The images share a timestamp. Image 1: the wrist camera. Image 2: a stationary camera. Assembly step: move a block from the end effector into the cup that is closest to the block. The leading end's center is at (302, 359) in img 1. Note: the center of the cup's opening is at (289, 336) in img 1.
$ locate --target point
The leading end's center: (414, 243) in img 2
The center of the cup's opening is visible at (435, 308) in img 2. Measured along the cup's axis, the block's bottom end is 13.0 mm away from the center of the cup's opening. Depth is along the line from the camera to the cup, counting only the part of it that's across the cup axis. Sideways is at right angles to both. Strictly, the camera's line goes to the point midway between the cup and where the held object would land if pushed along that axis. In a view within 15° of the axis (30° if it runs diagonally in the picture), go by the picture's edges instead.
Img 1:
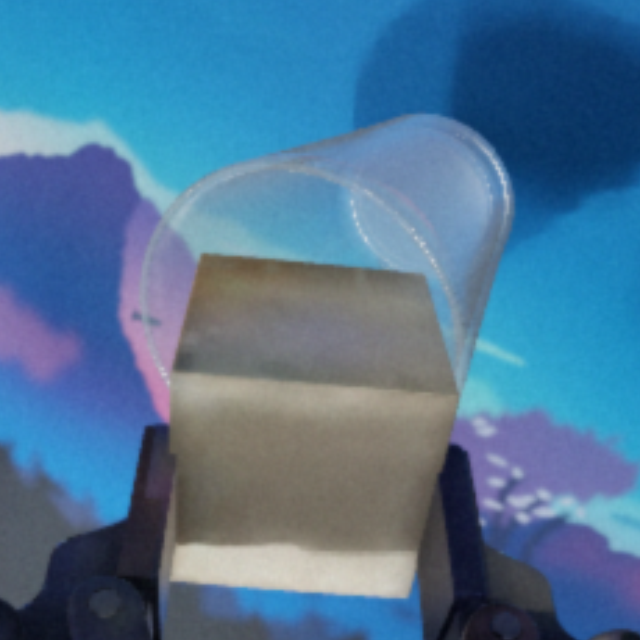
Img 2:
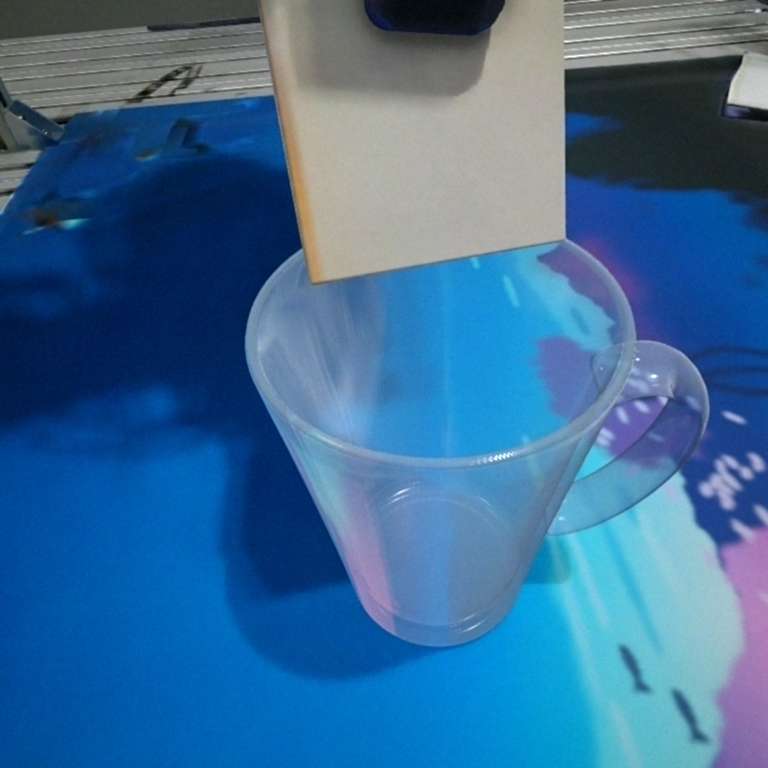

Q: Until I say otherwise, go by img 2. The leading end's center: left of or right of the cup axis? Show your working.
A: Leading end at (414, 243), cup at (435, 308)
Gap along the axis ≈ 13.0 mm
Pushed straight in, it lands at (415, 288)
Its miss has a component of 19.2 px left
Scale that way ≈ 4.15 px/mm
Offset = 19.2 / 4.15 = 4.6 mm
Final answer: Left

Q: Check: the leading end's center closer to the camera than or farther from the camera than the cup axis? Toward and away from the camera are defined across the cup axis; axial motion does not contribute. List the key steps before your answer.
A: Img 2: leading end at (414, 243), cup at (435, 308)
Img 1: leading end at (302, 359), cup at (289, 336)
Let g be the gap along the axis, d the offset away from img 2's camera, and s the offset to the right in img 2
s ≈ -4.6 mm
In img 2 it looks 15.0 mm out along the axis: 0.77 g + 0.64 d + 0.01 s = 15.0
In img 1 it looks 6.0 mm across the axis (down is positive): 0.94 d + 0.33 s = 6.0
Solving: g = 12.9 mm, d = 8.0 mm
Final answer: Farther

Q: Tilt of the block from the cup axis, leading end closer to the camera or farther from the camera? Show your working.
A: If it were straight, the block would be seen about 56° from end-on
It's seen about 80° from end-on
Its tail end leans 80 - 56 = 24° farther from the camera, so its leading end points closer to the camera
Final answer: Closer

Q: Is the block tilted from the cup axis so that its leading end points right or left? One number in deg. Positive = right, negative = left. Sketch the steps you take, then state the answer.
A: Leading end at (414, 243)
30 mm back along its center line: (397, 100)
If it were straight, that would be at (410, 110)
The difference has a component of 14.0 px left
At about 4.96 px/mm, that's 14.0 / 4.96 = 2.8 mm
Its tail end leans asin(2.8 / 30) = 5° that way, so its leading end points right
Final answer: 5
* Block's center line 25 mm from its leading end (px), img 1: (302, 420)
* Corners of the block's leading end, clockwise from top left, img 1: (200, 251), (425, 272), (390, 454), (192, 437)
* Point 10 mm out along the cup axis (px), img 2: (435, 274)
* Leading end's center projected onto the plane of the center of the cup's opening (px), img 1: (323, 337)
